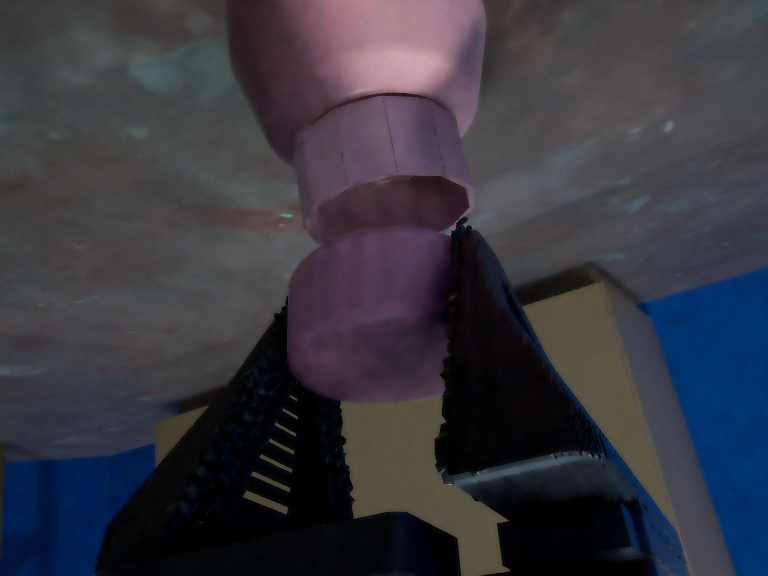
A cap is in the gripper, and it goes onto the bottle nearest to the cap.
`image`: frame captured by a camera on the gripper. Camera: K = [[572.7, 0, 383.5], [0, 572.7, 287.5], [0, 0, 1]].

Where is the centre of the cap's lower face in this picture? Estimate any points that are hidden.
[386, 282]
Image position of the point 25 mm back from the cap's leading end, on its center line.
[394, 365]
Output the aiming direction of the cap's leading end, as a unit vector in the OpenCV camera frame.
[-0.07, -0.84, 0.54]
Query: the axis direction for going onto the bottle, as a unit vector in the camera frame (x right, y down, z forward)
[-0.17, -0.93, 0.31]
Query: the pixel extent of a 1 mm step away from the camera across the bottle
1.5
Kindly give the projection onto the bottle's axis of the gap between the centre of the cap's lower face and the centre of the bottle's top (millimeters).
16.9 mm
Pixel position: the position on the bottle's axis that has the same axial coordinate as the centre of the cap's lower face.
[401, 273]
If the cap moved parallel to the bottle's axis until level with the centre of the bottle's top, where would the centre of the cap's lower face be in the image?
[376, 227]
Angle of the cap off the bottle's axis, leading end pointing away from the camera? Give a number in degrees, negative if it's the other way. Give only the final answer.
14
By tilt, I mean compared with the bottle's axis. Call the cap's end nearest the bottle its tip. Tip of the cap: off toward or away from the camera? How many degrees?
Away, 14°
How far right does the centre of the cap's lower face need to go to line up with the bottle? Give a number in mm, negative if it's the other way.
4.2
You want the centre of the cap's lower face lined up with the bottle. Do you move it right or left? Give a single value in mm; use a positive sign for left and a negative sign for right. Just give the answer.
-4.2
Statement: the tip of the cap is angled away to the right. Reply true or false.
true
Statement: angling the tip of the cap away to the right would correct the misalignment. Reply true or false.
false
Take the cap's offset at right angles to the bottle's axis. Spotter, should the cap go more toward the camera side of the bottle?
Yes
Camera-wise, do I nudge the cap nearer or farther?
nearer
